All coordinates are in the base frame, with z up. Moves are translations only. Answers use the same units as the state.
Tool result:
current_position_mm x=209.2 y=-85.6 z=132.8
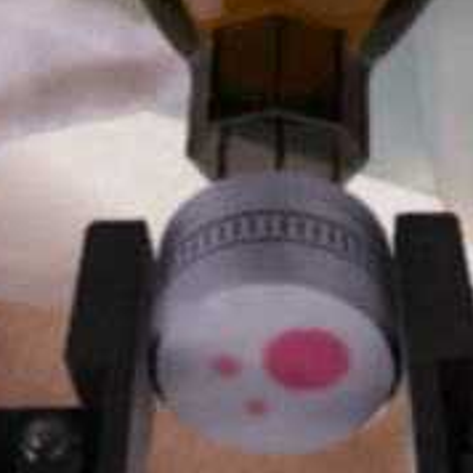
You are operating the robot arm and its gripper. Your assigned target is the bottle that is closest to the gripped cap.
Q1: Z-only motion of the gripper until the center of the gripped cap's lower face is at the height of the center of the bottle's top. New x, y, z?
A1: x=209.2 y=-85.6 z=118.6

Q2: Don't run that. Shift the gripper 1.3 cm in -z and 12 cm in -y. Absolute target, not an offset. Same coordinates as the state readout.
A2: x=209.2 y=-205.6 z=119.8
